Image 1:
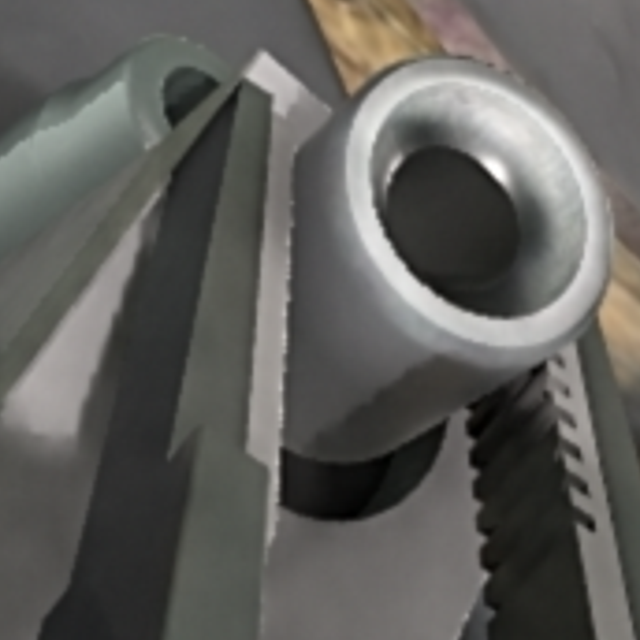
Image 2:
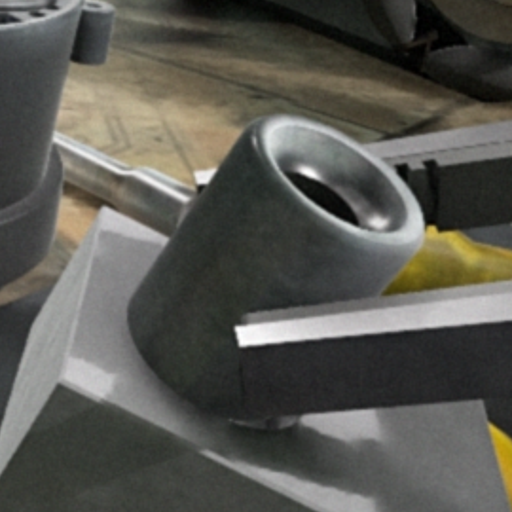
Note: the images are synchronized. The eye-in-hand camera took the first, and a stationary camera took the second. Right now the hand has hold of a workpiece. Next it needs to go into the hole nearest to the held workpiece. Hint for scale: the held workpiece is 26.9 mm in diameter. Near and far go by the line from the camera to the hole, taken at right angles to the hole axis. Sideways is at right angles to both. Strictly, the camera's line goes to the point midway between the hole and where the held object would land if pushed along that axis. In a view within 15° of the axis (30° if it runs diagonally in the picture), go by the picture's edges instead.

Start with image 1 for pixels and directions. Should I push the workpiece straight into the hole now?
No. Tilt the workpiece's tail end 3.2° down in the image and 2.0° away from the camera, pivoting on its leading end. Shift the workpiece 3.4 mm down in the image and 1.7 mm toward the camera. Then push it straight in.
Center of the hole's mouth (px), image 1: (321, 360)
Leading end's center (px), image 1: (324, 317)
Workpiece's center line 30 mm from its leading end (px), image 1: (455, 215)
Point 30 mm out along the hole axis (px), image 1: (472, 276)
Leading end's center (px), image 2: (208, 346)
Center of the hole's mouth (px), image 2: (222, 351)
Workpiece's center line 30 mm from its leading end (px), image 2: (318, 202)
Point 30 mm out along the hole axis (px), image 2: (329, 202)
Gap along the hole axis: 1.4 mm
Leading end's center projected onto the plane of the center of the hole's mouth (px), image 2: (203, 352)
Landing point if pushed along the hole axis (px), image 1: (318, 321)
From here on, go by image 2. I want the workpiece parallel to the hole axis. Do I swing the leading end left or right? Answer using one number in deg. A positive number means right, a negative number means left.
1.7
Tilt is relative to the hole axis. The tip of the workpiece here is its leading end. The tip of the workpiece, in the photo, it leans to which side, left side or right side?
left
